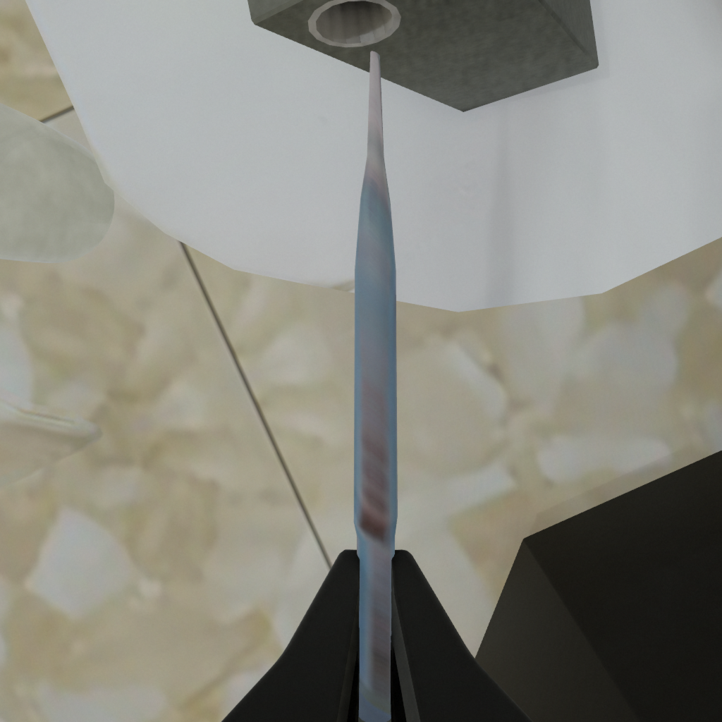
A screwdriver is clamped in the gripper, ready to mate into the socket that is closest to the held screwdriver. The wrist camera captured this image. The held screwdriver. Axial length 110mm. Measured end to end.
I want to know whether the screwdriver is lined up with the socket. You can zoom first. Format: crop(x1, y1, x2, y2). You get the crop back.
crop(240, 0, 560, 320)
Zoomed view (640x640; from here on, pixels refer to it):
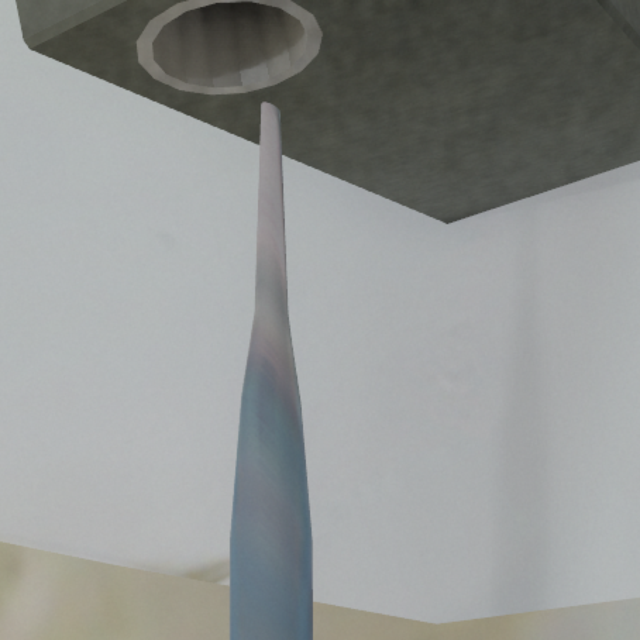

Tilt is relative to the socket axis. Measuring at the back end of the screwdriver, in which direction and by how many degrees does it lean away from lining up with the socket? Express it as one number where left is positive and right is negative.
+10°

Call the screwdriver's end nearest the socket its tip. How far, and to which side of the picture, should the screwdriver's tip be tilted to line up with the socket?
10° to the left

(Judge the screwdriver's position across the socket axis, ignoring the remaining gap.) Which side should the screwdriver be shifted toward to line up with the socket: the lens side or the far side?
the lens side

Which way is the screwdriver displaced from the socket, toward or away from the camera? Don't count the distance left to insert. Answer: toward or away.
away
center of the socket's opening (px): (231, 47)
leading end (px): (270, 108)
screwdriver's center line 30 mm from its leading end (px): (270, 514)
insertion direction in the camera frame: [-0.18, -0.98, -0.10]
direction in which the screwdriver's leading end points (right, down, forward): [0.00, -0.99, -0.11]
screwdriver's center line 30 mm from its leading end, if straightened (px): (340, 507)
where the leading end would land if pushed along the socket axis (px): (260, 50)
